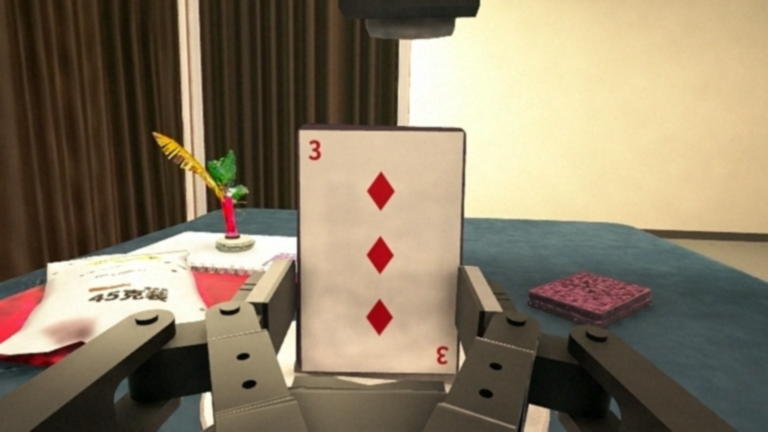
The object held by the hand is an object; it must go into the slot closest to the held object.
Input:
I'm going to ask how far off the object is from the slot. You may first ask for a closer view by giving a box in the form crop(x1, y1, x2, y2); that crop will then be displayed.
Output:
crop(140, 12, 560, 432)
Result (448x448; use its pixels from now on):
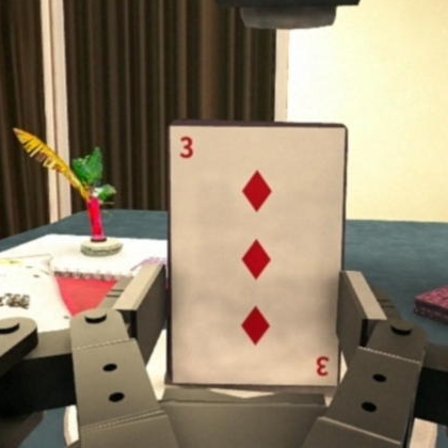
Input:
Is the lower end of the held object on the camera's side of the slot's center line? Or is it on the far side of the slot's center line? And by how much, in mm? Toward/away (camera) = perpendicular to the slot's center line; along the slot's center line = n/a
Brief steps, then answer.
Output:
Bottom at (252, 382), slot at (252, 383)
Gap along the axis ≈ 0.5 mm
Pushed straight in, it lands at (252, 384)
Its miss has a component of 0.4 px towards the camera
Scale that way ≈ 1.5 px/mm
Offset = 0.4 / 1.5 = 0.3 mm
So: Camera's side, 0.3 mm
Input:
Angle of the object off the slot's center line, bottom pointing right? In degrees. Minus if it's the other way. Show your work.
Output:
Bottom at (252, 382)
50 mm back along its center line: (255, 243)
If it were straight, that would be at (254, 245)
The difference has a component of 1.2 px right
At about 2.95 px/mm, that's 1.2 / 2.95 = 0.4 mm
Its rear end leans asin(0.4 / 50) = 0° that way
So: 0
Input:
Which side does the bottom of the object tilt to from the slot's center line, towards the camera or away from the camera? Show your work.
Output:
If it were straight, the object would be seen about 60° from end-on
It's seen about 64° from end-on
Its rear end leans 64 - 60 = 4° away from the camera, so its bottom points towards the camera
So: Towards
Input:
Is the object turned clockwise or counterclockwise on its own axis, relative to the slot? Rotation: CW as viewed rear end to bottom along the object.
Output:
Counterclockwise
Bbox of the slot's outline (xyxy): [164, 370, 346, 398]
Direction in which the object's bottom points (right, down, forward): [-0.02, 0.99, 0.11]
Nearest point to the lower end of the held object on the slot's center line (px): (252, 382)
